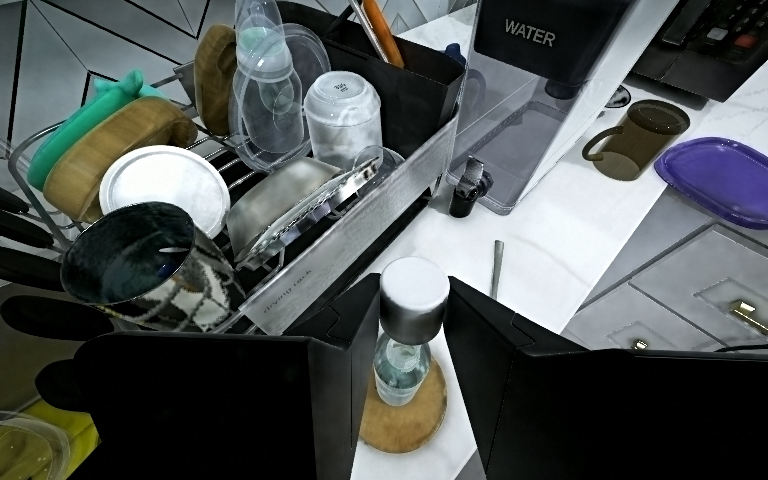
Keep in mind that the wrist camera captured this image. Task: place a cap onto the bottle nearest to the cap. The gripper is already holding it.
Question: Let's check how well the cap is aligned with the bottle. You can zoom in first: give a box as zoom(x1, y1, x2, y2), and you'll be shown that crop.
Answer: zoom(320, 240, 490, 410)
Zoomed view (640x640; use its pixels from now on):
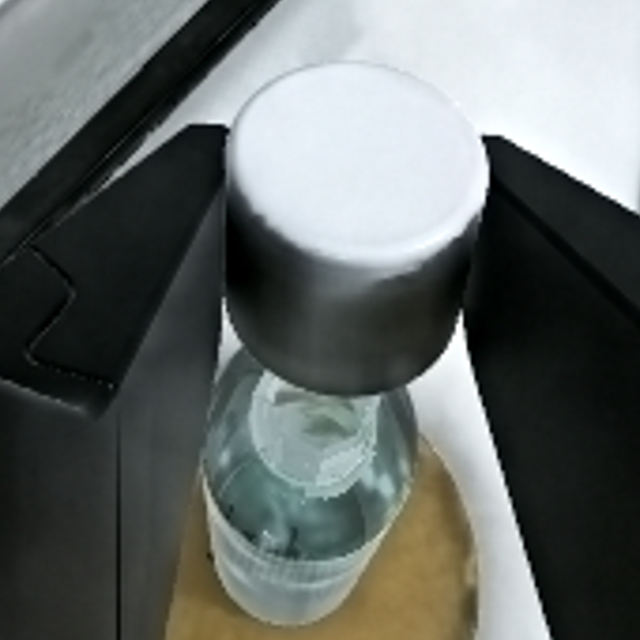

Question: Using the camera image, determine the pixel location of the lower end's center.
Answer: (340, 289)

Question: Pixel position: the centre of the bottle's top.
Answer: (319, 394)

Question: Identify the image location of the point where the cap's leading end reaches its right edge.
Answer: (458, 289)

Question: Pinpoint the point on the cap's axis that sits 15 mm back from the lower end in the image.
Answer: (351, 193)

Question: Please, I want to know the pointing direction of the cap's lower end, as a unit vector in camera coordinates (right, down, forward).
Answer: [0.00, 0.75, 0.67]

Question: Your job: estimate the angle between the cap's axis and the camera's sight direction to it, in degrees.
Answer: 34

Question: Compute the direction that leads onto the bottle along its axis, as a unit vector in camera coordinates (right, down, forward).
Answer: [0.00, 0.56, 0.83]

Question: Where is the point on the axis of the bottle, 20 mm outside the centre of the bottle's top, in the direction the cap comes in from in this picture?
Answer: (328, 353)

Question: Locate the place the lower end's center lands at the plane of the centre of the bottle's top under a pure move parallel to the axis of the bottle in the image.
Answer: (310, 427)

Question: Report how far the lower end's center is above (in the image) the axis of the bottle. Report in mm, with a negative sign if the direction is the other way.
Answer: -5

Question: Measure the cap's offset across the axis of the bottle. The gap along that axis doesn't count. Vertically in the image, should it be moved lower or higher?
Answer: Higher

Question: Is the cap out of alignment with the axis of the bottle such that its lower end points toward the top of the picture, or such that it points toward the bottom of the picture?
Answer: down

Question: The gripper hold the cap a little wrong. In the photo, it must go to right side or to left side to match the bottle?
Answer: Right side

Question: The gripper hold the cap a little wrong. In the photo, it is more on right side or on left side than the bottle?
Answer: Left side
